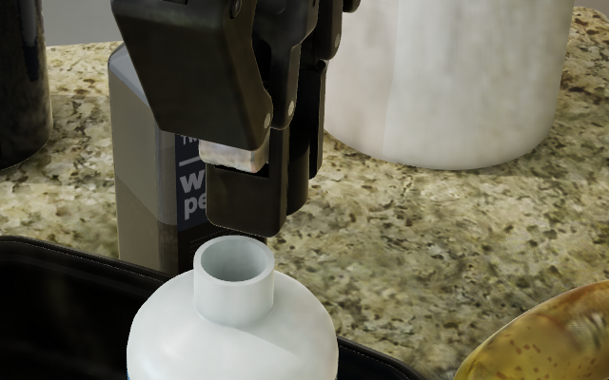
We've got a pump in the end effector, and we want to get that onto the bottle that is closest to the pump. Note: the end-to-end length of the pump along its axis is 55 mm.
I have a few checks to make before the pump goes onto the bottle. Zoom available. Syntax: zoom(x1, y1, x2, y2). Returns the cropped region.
zoom(50, 0, 420, 370)
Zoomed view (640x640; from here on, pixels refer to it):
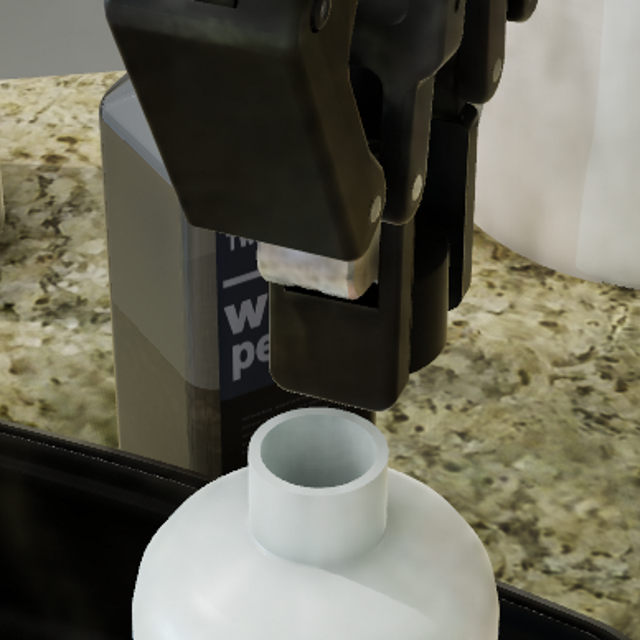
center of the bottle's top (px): [318, 450]
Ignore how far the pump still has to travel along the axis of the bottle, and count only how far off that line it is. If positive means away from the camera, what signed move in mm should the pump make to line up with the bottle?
-7 mm
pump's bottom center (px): [365, 335]
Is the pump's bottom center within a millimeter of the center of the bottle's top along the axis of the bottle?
no
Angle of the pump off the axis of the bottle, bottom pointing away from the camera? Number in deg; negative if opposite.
-1
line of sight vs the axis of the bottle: 51°
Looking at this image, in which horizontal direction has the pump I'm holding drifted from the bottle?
To the right.
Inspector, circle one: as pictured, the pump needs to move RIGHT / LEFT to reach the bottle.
Left
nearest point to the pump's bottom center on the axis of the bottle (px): [318, 360]
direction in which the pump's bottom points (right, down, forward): [-0.02, 0.82, 0.57]
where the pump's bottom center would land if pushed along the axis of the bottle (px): [364, 424]
